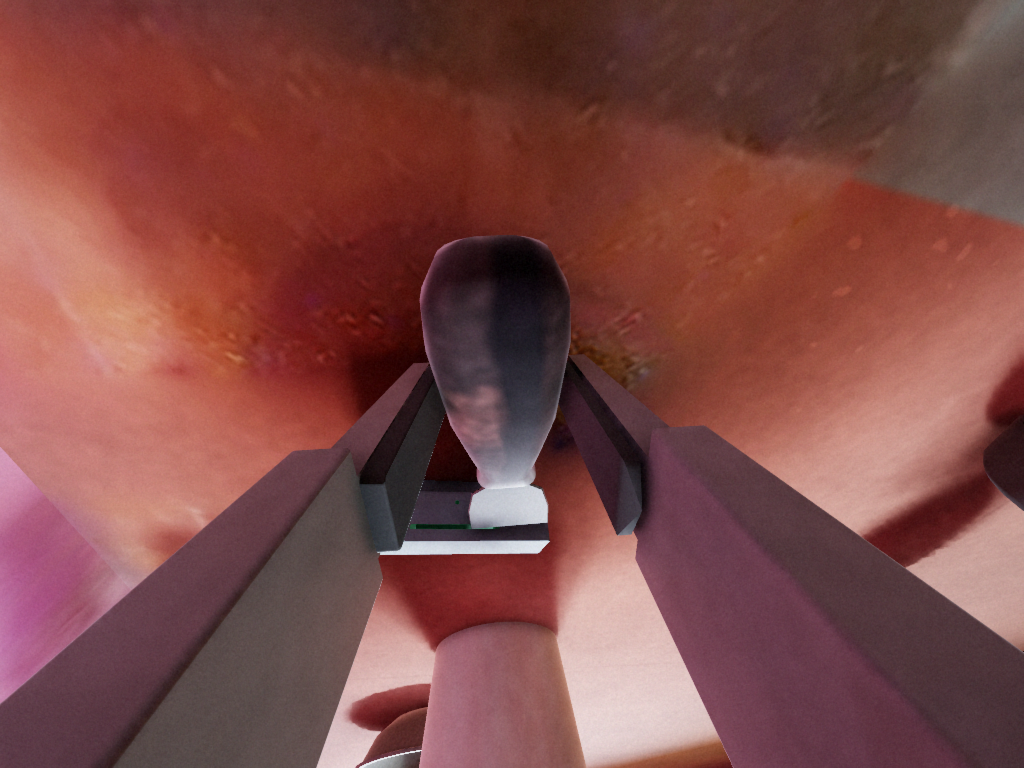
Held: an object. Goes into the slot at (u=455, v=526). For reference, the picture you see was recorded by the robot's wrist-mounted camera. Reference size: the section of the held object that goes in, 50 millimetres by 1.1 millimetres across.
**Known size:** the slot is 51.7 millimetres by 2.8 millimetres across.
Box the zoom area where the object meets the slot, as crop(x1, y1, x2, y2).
crop(350, 300, 680, 630)
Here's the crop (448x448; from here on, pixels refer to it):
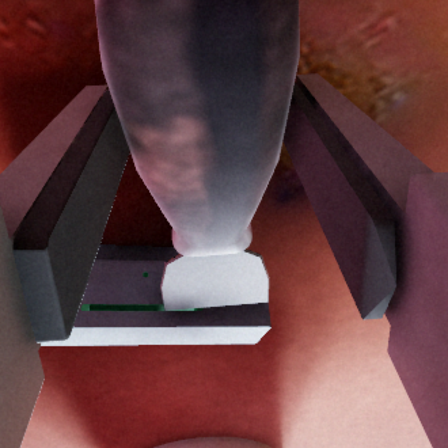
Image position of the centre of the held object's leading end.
[216, 305]
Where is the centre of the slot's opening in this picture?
[143, 307]
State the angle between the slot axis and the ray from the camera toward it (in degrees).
17 degrees
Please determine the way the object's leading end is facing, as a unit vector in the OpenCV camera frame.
[0.01, 0.59, 0.81]
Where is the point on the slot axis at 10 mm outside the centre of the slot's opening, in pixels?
[144, 300]
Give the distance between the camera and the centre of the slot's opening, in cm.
23.1 cm
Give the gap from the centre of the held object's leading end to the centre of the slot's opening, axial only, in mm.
7.2 mm
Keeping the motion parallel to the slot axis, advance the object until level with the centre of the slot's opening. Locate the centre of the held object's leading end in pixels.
[213, 310]
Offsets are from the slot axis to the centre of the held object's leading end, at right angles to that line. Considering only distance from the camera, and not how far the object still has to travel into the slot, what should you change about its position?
Move it closer to the camera
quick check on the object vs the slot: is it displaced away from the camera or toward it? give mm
away from the camera, 11.0 mm
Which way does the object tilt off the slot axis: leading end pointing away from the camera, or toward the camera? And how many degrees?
away, 9 degrees
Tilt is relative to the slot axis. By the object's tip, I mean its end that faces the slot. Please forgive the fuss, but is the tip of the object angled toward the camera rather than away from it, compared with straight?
No
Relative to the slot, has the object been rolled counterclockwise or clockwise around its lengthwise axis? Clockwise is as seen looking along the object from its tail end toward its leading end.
counterclockwise
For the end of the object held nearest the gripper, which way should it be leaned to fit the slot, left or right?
right
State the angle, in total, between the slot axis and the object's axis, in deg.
12 degrees
